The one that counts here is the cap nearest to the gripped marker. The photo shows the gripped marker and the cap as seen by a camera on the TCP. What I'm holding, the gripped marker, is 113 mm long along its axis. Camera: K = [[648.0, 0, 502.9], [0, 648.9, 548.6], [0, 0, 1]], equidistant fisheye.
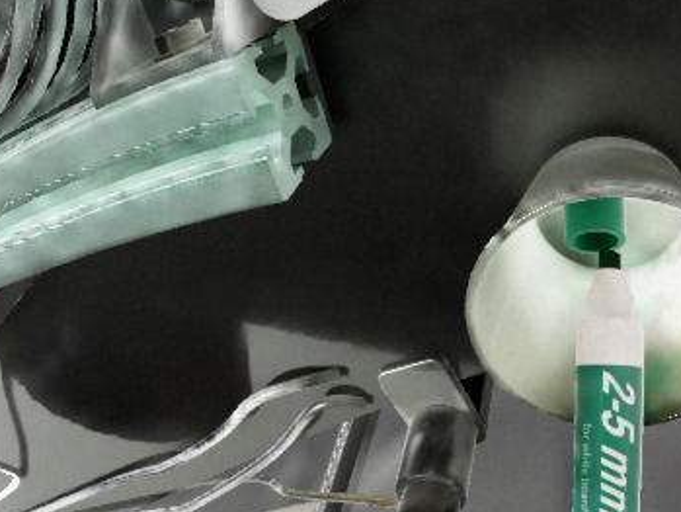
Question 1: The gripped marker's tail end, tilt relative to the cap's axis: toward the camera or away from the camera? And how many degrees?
Away, 11°

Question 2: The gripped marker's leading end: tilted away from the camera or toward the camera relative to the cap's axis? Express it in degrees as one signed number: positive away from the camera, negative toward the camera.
-11

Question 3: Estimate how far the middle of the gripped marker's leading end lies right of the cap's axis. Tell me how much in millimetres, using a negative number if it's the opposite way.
2.9

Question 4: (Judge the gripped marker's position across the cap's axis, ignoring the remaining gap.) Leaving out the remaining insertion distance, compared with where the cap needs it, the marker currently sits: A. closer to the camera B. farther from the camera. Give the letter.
A

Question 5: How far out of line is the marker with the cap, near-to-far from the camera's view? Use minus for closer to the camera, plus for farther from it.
-9.5 mm

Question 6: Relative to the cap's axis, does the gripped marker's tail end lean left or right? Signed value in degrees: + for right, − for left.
-4

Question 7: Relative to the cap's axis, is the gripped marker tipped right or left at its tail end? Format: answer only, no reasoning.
Left

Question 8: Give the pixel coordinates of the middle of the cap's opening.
(595, 241)

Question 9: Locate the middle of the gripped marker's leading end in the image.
(607, 246)

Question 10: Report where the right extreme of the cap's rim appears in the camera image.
(619, 240)

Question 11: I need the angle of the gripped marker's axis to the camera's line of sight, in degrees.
75°

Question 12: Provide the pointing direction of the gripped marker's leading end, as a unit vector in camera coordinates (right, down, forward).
[0.01, -0.98, -0.21]

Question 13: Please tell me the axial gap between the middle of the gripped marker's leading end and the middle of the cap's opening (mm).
6.1 mm

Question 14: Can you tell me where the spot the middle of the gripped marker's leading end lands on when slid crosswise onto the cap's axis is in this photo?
(597, 262)

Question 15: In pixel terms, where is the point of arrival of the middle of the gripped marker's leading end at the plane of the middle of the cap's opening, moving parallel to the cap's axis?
(605, 225)

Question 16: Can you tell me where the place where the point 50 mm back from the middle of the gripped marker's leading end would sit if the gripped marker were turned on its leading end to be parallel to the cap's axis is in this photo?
(618, 442)
